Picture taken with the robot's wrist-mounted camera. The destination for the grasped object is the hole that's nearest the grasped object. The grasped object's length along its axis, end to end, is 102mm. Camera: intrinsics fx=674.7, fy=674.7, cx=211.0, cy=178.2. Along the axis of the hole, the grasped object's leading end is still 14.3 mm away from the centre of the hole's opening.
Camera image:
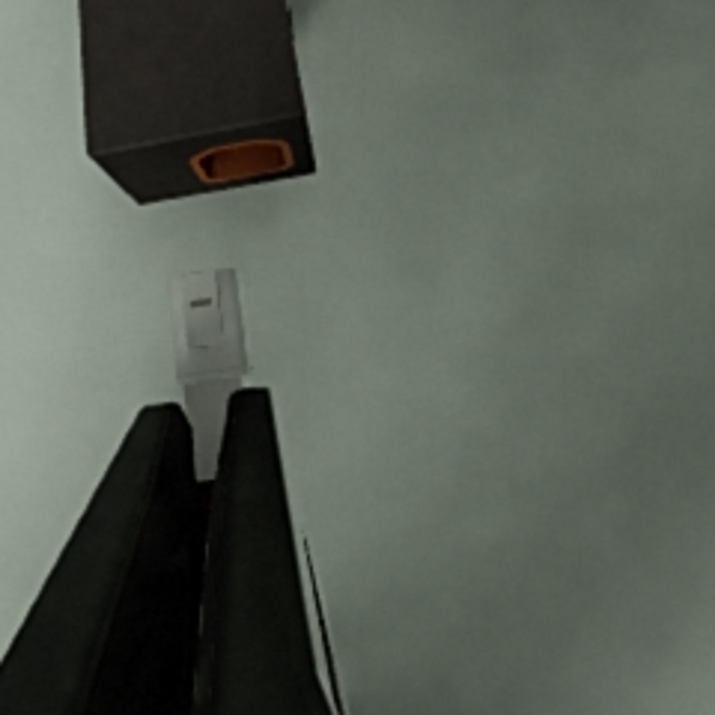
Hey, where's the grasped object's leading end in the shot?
[205, 277]
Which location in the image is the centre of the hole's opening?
[242, 162]
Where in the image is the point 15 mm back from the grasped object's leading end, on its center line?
[216, 387]
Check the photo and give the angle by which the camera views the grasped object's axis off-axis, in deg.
78 degrees
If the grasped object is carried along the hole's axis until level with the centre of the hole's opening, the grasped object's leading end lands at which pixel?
[194, 183]
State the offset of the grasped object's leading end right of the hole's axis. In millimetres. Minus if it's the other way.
-7.4
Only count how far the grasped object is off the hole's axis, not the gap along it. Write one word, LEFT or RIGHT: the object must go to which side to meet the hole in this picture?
RIGHT
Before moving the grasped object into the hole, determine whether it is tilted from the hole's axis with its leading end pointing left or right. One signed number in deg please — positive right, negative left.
0
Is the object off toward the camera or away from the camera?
away from the camera
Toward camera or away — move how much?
5.9 mm toward the camera.
